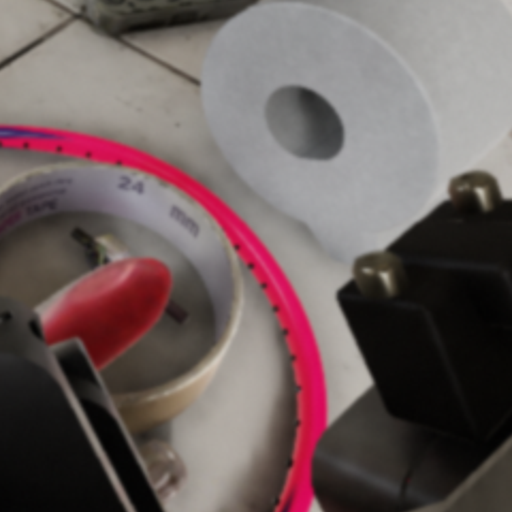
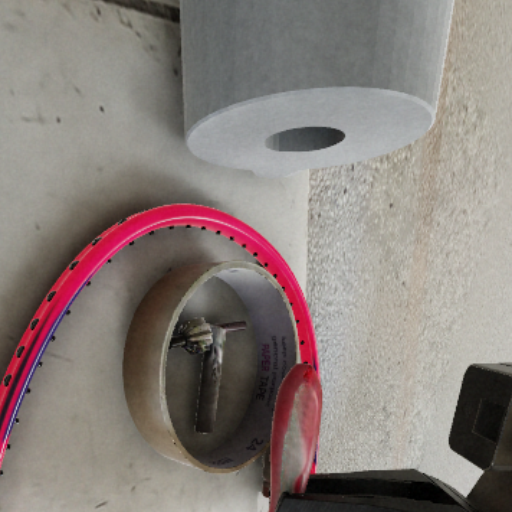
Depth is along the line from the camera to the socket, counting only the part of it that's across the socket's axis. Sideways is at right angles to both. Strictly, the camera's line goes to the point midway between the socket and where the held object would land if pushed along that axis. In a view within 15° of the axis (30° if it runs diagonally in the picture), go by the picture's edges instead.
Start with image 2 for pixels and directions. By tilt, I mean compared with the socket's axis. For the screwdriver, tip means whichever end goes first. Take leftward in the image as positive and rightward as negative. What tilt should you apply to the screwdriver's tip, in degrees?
3°

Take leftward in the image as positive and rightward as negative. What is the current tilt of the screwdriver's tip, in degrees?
-3°

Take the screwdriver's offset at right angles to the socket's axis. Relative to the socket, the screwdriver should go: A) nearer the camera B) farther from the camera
A

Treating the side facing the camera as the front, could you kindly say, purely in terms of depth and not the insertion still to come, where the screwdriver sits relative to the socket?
Behind it

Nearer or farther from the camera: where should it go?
nearer

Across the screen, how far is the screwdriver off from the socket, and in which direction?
5.0 mm to the right
